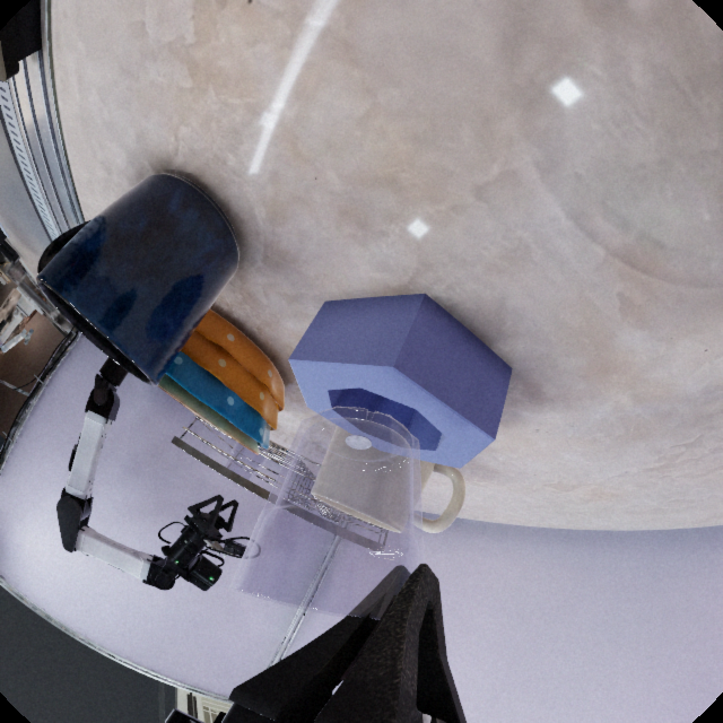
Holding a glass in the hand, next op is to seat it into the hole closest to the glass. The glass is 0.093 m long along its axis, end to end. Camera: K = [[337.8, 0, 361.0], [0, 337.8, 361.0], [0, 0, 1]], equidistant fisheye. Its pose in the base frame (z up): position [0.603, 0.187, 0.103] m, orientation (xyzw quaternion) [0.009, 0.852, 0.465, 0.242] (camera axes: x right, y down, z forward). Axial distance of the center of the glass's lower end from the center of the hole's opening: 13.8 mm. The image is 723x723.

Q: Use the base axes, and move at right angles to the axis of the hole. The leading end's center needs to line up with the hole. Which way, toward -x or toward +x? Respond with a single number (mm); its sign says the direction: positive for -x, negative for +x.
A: 9
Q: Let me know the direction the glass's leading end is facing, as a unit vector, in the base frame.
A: [0.31, 0.18, -0.93]
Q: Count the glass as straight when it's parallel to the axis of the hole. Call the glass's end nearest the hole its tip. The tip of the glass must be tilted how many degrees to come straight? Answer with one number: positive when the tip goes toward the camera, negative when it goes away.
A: +16.6°
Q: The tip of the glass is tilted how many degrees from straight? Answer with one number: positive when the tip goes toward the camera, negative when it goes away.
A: -16.6°
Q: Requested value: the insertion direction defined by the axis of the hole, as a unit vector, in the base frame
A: [0.00, 0.00, -1.00]
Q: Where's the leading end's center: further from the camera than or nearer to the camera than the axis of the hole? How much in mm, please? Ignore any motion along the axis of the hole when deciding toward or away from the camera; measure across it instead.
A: further, 2 mm
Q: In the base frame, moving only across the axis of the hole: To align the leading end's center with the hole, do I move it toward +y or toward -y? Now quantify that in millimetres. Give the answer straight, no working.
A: +y, 2 mm
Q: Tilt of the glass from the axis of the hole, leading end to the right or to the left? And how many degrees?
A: left, 12.9°
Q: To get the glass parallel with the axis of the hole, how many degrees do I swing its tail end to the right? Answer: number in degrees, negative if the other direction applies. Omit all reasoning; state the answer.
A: -12.9
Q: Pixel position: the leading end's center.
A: [359, 438]
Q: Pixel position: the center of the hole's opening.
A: [384, 422]
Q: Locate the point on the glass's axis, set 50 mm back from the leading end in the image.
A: [342, 526]
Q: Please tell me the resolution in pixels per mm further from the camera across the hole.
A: 0.6
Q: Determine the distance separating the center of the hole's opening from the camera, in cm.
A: 18.7 cm
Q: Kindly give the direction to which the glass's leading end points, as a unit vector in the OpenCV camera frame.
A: [0.15, -0.71, 0.69]
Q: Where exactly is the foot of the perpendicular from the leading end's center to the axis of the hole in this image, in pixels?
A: [374, 444]
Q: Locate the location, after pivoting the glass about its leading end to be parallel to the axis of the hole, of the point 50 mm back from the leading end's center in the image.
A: [319, 522]
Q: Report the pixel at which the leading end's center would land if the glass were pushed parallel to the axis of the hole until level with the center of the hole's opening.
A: [369, 416]
